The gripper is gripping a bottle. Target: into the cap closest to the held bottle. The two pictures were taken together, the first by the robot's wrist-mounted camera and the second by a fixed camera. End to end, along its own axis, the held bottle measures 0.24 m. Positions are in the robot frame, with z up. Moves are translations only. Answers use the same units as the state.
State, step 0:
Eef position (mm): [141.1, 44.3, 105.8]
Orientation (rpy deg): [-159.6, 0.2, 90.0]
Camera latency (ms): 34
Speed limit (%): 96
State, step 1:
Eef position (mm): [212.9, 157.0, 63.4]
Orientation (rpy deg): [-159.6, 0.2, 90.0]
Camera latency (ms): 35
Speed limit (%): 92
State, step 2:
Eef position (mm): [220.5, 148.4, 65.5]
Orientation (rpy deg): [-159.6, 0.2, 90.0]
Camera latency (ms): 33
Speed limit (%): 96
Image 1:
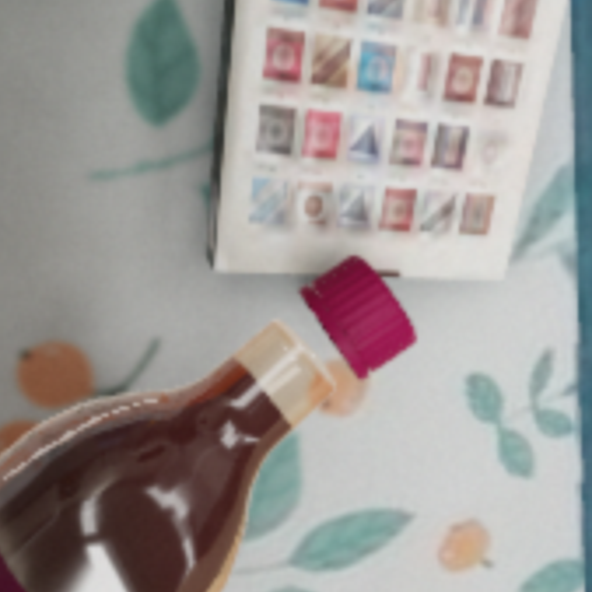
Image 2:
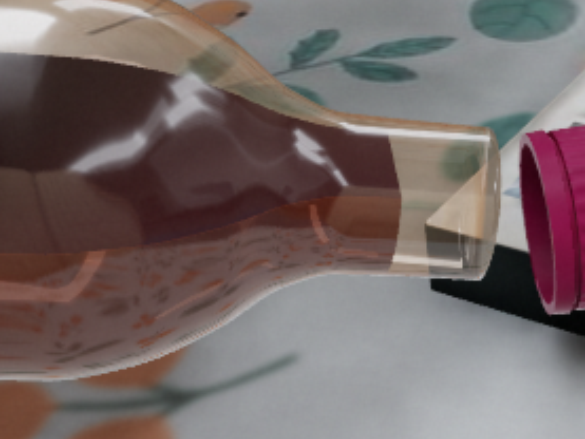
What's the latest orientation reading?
[-159.6, 0.2, 90.0]
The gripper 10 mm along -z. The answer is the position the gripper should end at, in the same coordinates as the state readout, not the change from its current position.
[220.5, 148.4, 55.5]
